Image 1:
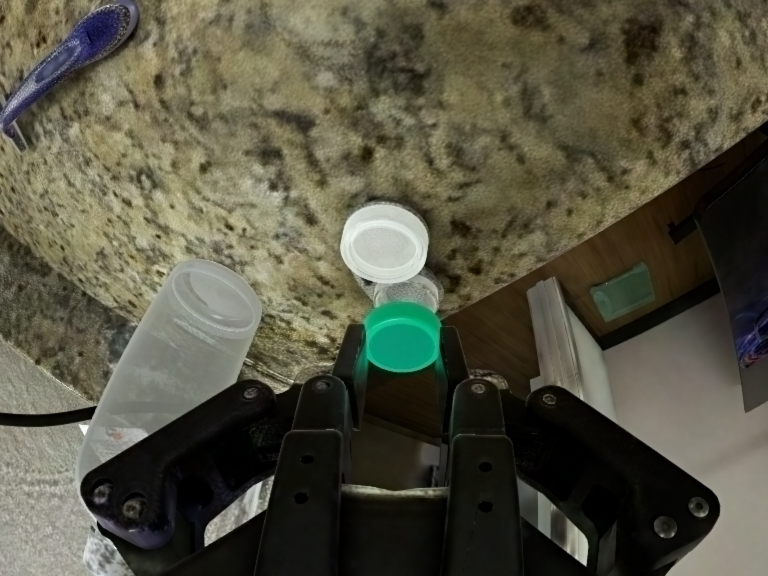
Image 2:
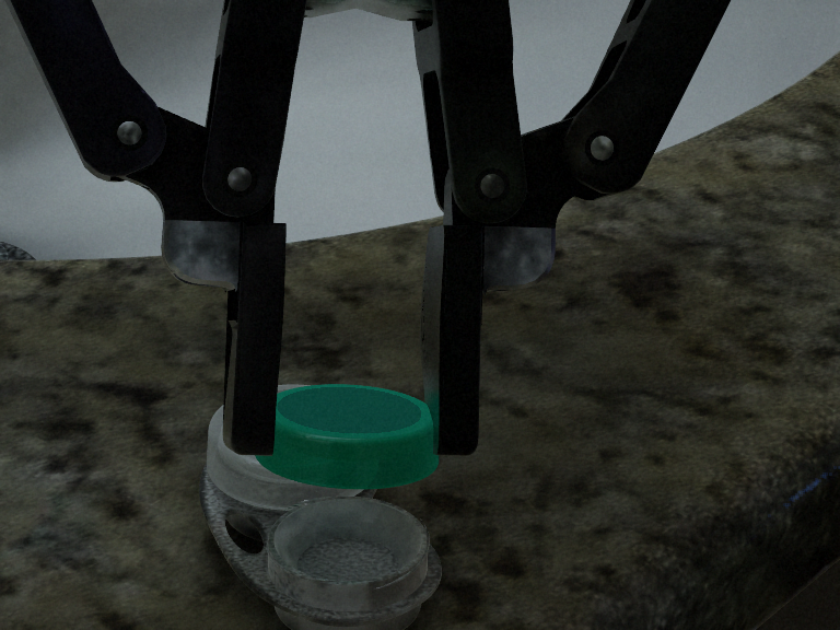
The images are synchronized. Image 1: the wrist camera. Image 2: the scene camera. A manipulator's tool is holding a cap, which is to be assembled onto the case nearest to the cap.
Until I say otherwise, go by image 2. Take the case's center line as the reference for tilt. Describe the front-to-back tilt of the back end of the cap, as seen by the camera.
Leaning away from the camera

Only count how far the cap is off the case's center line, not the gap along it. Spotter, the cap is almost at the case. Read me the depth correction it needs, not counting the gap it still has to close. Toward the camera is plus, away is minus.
+1.7 mm

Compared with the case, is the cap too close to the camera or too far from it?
Too far

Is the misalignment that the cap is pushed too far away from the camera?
Yes

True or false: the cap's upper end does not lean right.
false
